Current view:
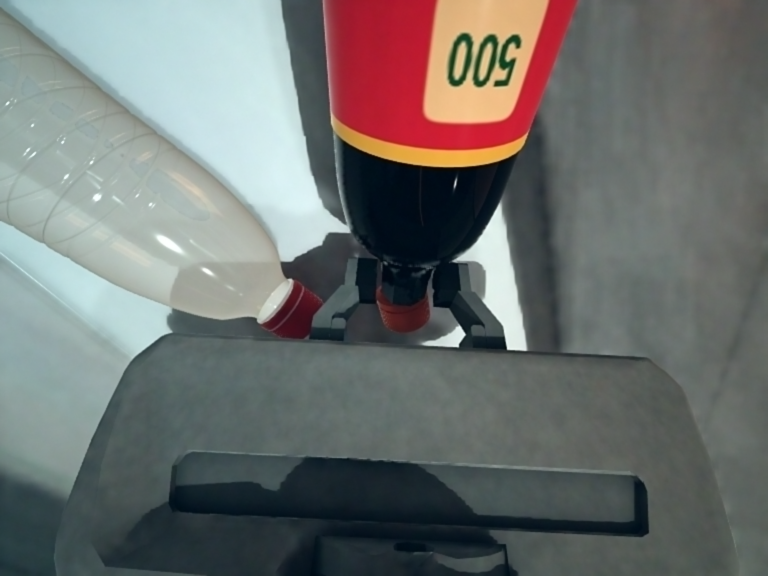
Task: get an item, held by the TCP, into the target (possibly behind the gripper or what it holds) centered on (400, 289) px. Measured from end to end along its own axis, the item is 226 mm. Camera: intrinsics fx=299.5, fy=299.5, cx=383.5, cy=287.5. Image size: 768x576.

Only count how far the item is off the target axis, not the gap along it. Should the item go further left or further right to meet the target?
left
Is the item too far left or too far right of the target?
right
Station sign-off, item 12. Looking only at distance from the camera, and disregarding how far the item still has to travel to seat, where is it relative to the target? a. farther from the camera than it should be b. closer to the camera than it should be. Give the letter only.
b
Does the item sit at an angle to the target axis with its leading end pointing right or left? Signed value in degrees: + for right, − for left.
-13
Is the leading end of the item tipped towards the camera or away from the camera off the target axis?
away
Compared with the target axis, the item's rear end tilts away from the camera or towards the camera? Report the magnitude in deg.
towards, 16°
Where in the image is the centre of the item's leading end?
(403, 288)
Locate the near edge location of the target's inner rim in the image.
(403, 302)
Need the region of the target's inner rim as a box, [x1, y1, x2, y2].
[379, 277, 422, 303]
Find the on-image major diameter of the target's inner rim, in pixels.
44 px
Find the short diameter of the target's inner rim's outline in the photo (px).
24 px
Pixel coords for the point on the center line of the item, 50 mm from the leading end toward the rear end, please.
(414, 209)
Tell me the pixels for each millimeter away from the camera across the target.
0.9
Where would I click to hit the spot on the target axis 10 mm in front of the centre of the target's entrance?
(397, 275)
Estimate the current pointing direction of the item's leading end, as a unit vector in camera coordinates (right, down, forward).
[-0.05, 0.67, 0.74]
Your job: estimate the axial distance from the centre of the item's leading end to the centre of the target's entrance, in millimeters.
6.2 mm
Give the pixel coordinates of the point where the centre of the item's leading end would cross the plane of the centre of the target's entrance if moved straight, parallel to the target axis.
(405, 298)
